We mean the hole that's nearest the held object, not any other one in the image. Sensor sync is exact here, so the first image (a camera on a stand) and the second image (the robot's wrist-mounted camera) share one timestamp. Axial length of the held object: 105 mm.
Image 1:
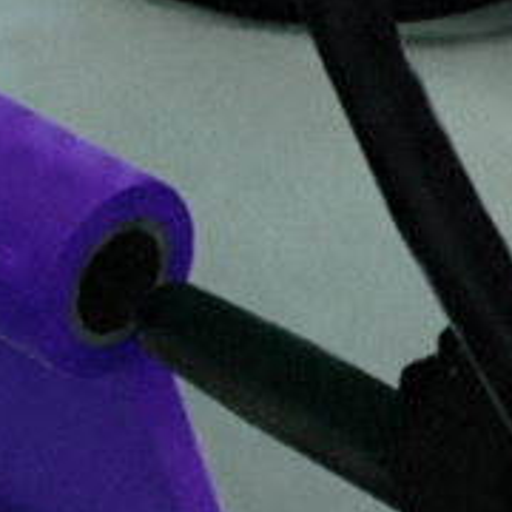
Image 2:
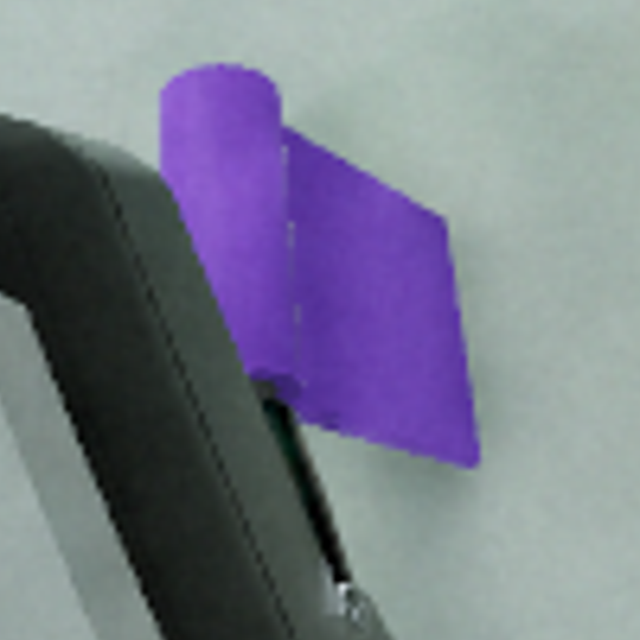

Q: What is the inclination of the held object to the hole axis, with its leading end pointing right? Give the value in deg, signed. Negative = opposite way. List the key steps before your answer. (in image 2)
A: Leading end at [263, 402]
10 mm back along its center line: [282, 463]
If it were straight, that would be at [267, 464]
The difference has a component of 15.1 px right
At about 6.71 px/mm, that's 15.1 / 6.71 = 2.3 mm
Its back end leans asin(2.3 / 10) = 13° that way, so its leading end points left
=> -13
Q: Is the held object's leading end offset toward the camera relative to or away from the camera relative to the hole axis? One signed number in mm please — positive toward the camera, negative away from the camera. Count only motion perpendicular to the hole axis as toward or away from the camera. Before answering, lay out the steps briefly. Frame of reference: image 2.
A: Image 2: leading end at [263, 402], hole at [233, 394]
Image 1: leading end at [146, 306], hole at [119, 282]
Let g be the gap along the axis, d the offset away from image 2's camera, and s the offset to the right in image 2
s ≈ 4.3 mm
In image 2 it looks 1.5 mm out along the axis: 0.93 g + 0.36 d = 1.5
In image 1 it looks 0.7 mm across the axis (down is positive): 0.94 d - 0.35 s = 0.7
Solving: g = 0.7 mm, d = 2.3 mm
=> -2.3
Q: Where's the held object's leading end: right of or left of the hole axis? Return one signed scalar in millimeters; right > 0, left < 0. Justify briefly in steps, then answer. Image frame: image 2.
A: Leading end at [263, 402], hole at [233, 394]
Gap along the axis ≈ 0.7 mm
Pushed straight in, it lands at [262, 398]
Its miss has a component of 28.8 px right
Scale that way ≈ 6.62 px/mm
Offset = 28.8 / 6.62 = 4.4 mm
=> +4.4
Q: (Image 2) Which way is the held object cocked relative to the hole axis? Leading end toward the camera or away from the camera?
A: Toward
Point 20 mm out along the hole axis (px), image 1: [265, 365]
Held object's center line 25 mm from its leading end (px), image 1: [354, 423]
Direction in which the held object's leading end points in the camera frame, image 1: [-0.82, -0.48, 0.32]
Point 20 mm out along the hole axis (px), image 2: [240, 521]
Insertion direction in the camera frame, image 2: [-0.06, -0.88, 0.48]
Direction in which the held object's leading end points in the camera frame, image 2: [-0.28, -0.88, 0.39]
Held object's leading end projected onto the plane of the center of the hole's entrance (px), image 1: [141, 303]
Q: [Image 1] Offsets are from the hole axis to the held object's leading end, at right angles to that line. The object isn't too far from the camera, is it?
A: Yes, it is.
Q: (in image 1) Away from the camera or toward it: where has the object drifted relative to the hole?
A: Away from it
